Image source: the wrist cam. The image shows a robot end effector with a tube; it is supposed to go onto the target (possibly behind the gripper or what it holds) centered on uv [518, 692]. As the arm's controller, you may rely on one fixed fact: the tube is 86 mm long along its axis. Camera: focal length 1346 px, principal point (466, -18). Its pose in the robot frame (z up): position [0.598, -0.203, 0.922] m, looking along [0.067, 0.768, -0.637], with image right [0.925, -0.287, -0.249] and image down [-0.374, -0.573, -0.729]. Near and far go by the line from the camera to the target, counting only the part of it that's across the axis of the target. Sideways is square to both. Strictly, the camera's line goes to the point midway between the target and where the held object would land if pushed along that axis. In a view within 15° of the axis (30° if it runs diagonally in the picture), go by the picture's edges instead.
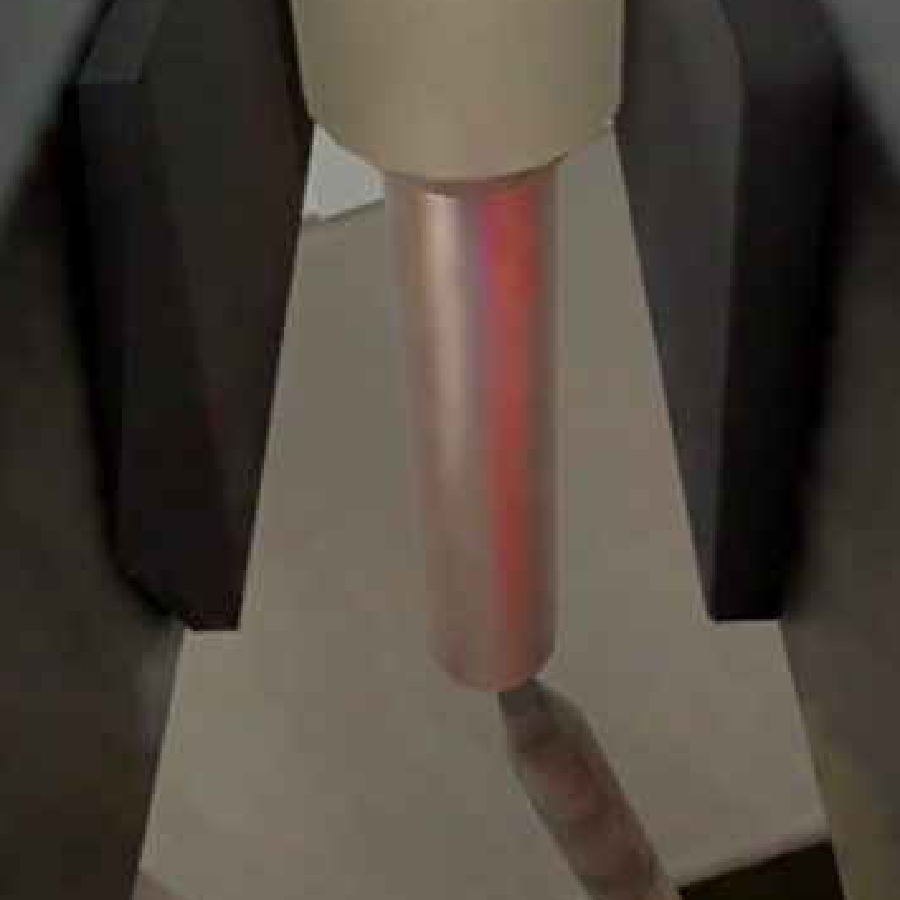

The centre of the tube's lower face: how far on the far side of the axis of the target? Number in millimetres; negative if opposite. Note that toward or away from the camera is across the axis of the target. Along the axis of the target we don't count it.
3.9

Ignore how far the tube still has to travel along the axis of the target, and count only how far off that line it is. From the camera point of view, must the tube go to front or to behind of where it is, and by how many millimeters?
To front, 3.9 mm

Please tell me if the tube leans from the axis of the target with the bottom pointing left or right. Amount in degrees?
Left, 14°

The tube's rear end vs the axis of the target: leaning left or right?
Right

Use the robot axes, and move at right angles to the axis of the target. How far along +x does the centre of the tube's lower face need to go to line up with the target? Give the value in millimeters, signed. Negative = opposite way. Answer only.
0.0

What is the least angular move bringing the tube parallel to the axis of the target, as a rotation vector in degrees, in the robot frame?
[3, -14, 0]

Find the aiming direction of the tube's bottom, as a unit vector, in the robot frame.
[-0.24, -0.05, -0.97]

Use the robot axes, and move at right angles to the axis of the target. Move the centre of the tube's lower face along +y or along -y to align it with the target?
-y

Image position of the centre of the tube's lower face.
(491, 627)

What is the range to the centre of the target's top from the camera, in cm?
14.3 cm

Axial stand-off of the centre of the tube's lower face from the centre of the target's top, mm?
5.6 mm

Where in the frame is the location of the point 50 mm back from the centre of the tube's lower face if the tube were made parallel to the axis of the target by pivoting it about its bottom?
(321, 322)

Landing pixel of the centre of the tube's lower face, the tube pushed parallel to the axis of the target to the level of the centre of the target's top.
(505, 651)
